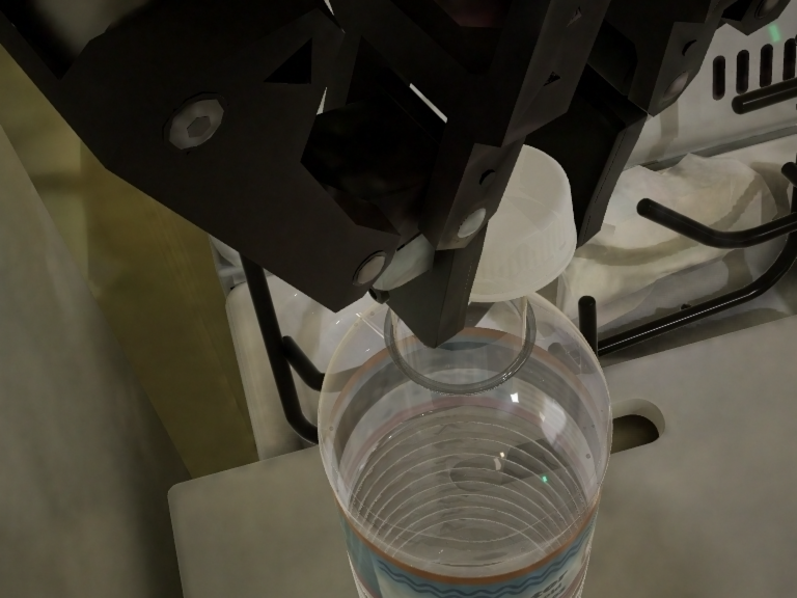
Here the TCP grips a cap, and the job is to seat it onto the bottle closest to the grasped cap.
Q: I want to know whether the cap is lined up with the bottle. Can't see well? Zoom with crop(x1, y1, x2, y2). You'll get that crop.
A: crop(380, 170, 740, 530)
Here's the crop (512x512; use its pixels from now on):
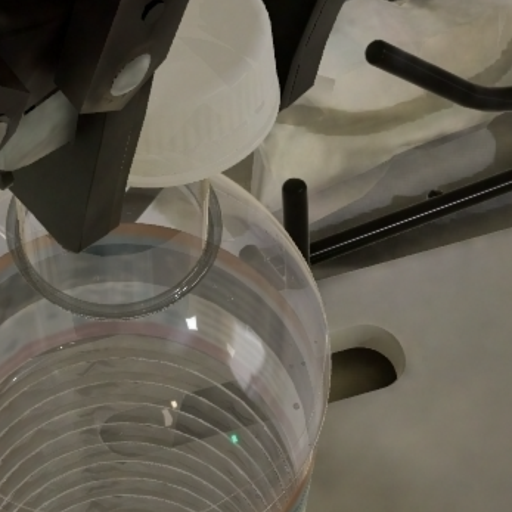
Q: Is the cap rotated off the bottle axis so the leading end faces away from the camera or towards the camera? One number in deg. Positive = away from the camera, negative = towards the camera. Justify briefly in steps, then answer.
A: If it were straight, the cap would be seen about 37° from end-on
It's seen about 47° from end-on
Its back end leans 47 - 37 = 10° away from the camera, so its leading end points towards the camera
Answer: -10
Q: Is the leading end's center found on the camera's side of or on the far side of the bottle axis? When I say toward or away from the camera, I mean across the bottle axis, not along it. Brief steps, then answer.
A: Leading end at (163, 103), bottle at (114, 220)
Gap along the axis ≈ 16.7 mm
Pushed straight on, it lands at (162, 180)
Its miss has a component of 39.6 px away from the camera
Scale that way ≈ 6.3 px/mm
Offset = 39.6 / 6.3 = 6.3 mm
Answer: far side
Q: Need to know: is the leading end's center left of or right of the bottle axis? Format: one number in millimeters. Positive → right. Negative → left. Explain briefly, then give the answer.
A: Leading end at (163, 103), bottle at (114, 220)
Gap along the axis ≈ 16.7 mm
Pushed straight on, it lands at (162, 180)
Its miss has a component of 49.1 px right
Scale that way ≈ 7.6 px/mm
Offset = 49.1 / 7.6 = 6.5 mm
Answer: +6.5
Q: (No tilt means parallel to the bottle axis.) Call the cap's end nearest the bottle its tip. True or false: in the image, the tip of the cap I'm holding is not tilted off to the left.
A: True
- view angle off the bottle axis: 33 degrees
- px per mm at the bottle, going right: 7.6
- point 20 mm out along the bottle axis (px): (110, 129)
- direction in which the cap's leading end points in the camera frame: [0.18, 0.68, 0.71]
